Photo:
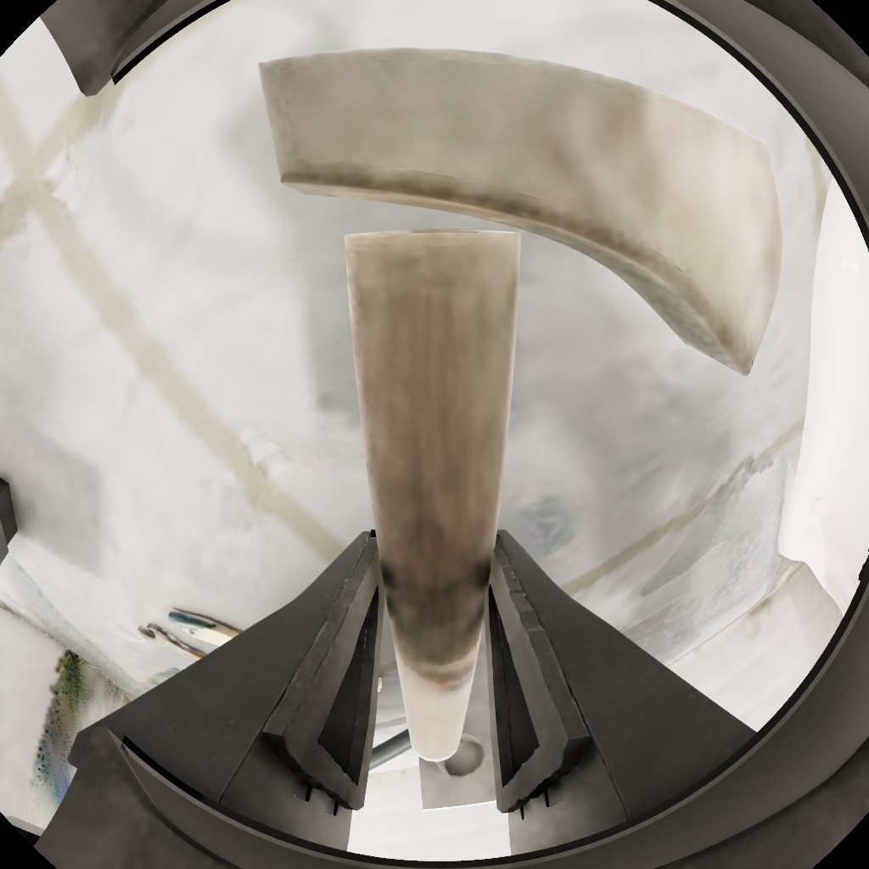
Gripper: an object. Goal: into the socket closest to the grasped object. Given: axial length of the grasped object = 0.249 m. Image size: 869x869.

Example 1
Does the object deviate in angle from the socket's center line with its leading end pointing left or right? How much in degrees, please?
12° left

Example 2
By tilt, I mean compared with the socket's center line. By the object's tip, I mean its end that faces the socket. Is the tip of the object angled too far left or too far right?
Too far left
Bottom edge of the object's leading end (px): [435, 762]
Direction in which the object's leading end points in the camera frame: [0.03, 0.86, 0.50]
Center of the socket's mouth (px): [458, 754]
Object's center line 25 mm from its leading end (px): [434, 727]

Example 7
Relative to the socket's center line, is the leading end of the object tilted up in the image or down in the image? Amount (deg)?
2° down

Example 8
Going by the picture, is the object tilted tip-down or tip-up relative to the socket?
tip-down

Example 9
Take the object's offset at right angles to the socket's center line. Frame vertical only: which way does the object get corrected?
Toward the bottom

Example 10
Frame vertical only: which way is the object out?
Toward the top
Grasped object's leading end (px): [435, 740]
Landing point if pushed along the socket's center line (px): [441, 745]
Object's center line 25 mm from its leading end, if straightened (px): [422, 729]
